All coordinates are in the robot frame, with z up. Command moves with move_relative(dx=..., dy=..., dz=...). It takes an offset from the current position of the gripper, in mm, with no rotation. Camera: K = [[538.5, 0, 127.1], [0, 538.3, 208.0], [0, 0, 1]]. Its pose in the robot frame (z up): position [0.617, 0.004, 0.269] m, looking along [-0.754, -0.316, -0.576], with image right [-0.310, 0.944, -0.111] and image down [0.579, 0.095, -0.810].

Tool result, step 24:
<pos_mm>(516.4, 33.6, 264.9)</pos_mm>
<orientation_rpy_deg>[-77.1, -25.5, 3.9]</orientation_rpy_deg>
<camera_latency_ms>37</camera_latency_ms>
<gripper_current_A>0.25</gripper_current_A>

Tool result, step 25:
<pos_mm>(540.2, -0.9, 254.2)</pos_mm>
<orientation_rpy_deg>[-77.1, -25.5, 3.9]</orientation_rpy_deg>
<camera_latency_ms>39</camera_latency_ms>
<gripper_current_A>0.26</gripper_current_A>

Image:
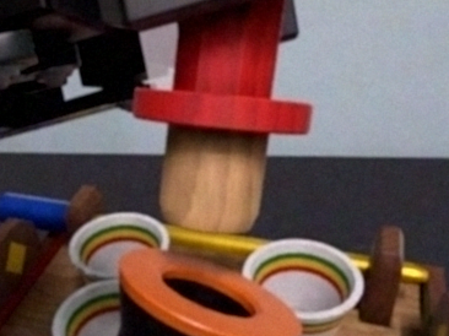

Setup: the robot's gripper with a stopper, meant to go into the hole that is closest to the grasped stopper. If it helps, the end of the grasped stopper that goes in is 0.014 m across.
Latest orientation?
[-77.1, -25.5, 3.9]
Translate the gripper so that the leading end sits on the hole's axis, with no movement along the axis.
move_relative(dx=0.4, dy=3.7, dz=-1.0)
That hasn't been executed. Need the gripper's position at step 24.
(516.4, 33.6, 264.9)
